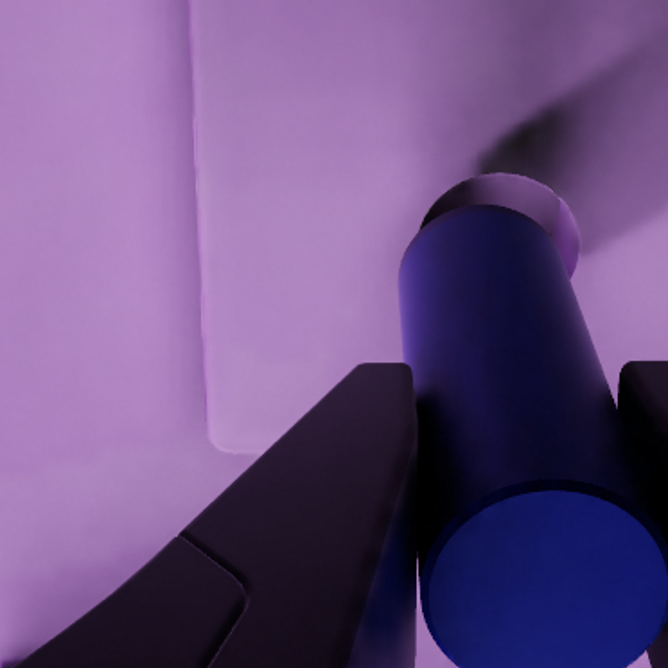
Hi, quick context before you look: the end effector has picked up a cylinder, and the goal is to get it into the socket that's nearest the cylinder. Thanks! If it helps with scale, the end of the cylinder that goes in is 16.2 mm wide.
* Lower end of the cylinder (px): (481, 280)
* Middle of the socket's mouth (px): (498, 250)
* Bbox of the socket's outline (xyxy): [417, 174, 578, 323]
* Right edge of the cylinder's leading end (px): (563, 263)
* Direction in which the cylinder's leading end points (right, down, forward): [-0.03, -0.31, 0.95]
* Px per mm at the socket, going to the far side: 8.8
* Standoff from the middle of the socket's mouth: 0.0102 m
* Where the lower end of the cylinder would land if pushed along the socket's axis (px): (473, 238)
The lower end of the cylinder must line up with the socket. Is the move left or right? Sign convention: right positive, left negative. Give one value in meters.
0.0023
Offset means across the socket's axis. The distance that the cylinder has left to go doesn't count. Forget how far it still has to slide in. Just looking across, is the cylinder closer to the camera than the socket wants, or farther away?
closer
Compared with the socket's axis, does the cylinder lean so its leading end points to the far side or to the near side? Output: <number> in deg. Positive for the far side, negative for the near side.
1
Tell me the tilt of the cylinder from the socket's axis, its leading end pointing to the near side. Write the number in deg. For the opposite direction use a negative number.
-1
